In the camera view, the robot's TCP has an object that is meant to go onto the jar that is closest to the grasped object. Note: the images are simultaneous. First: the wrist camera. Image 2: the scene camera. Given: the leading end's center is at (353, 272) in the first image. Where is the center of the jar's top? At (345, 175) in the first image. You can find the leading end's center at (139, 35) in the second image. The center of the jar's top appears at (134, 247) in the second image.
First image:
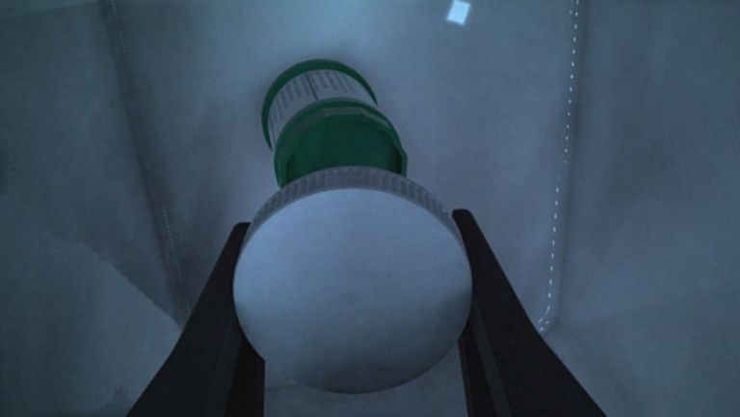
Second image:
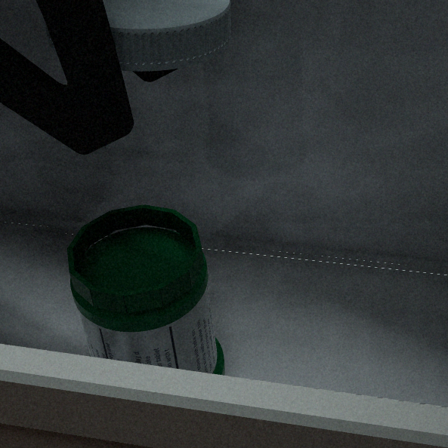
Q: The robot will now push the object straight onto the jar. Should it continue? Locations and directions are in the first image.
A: Not yet. Tilt the object's tail end 9° right and 7° away from the camera, pivoting on its leading end. Shift the object 6 mm right and 9 mm away from the camera. Then push it straight on.
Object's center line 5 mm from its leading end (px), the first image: (353, 286)
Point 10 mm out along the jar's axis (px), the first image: (351, 191)
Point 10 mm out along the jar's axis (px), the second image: (128, 218)
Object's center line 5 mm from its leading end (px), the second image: (139, 14)
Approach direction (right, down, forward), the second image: [0.06, 0.75, 0.66]
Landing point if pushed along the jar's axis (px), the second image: (171, 231)
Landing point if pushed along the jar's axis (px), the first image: (312, 153)

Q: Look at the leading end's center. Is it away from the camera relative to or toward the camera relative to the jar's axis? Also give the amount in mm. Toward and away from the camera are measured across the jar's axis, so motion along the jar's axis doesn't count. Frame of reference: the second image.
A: Away, 4 mm

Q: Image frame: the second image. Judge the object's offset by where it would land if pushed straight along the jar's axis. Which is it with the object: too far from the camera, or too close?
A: Too far from the camera, 4 mm.

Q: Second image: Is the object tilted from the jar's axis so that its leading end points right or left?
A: Left
